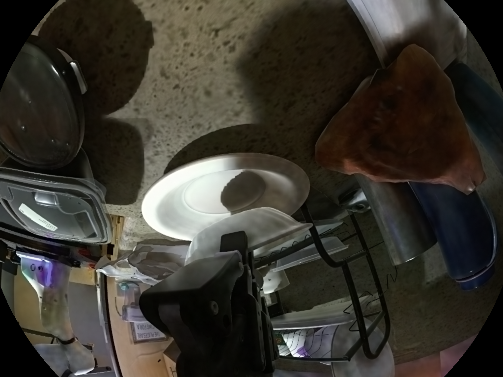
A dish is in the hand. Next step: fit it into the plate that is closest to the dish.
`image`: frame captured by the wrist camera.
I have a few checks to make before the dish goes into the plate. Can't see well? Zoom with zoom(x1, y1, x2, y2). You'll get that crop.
zoom(100, 70, 370, 340)
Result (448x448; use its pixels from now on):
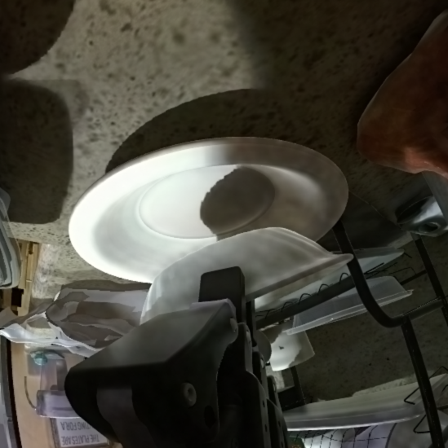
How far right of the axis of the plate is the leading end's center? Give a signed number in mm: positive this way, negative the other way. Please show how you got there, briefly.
Leading end at (220,258), plate at (214,242)
Gap along the axis ≈ 16.1 mm
Pushed straight in, it lands at (217,240)
Its miss has a component of 3.6 px right
Scale that way ≈ 1.24 px/mm
Offset = 3.6 / 1.24 = 2.9 mm
=> +2.9
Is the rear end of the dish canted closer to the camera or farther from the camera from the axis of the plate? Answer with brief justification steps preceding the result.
If it were straight, the dish would be seen about 69° from end-on
It's seen about 77° from end-on
Its rear end leans 77 - 69 = 8° farther from the camera, so its leading end points closer to the camera
=> Farther
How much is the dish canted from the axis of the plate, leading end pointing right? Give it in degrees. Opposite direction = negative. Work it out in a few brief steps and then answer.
Leading end at (220,258)
10 mm back along its center line: (225,270)
If it were straight, that would be at (223,270)
The difference has a component of 2.5 px right
At about 1.3 px/mm, that's 2.5 / 1.3 = 1.9 mm
Its rear end leans asin(1.9 / 10) = 11° that way, so its leading end points left
=> -11
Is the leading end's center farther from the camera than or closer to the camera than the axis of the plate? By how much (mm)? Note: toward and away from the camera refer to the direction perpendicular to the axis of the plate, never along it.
3.4 mm closer
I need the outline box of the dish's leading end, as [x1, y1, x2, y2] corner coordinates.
[155, 225, 283, 284]
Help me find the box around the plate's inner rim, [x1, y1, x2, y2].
[88, 163, 333, 282]
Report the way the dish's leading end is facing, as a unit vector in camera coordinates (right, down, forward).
[-0.39, -0.85, 0.36]
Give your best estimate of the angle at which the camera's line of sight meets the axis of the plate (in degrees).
66
